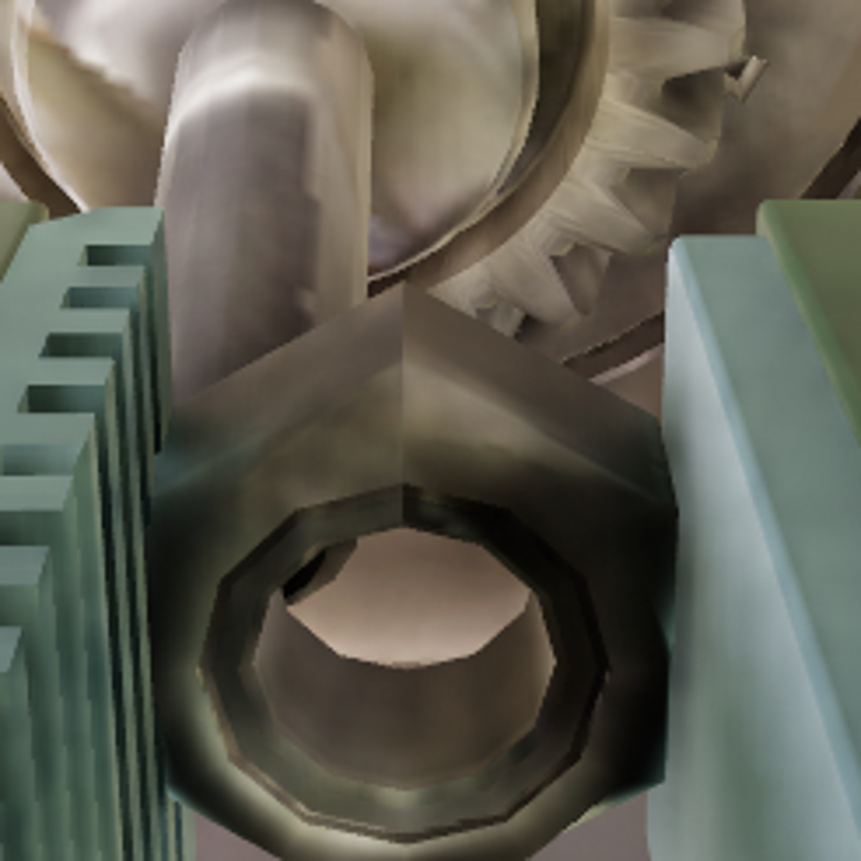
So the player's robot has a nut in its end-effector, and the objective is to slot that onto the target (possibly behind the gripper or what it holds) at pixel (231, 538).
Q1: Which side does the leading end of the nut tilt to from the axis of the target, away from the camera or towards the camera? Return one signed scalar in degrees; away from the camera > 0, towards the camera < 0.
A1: 12
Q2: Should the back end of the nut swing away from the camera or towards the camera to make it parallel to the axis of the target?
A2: Away
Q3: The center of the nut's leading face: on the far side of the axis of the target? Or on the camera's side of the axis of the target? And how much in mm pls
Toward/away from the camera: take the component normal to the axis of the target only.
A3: Camera's side, 2.2 mm
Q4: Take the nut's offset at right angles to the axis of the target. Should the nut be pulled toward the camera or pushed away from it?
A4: pushed
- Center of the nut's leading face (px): x=405, y=549
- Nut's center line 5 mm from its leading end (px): x=404, y=619
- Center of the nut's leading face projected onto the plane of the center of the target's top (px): x=406, y=496
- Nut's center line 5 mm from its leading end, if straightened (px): x=405, y=645
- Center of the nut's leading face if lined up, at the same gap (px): x=226, y=591
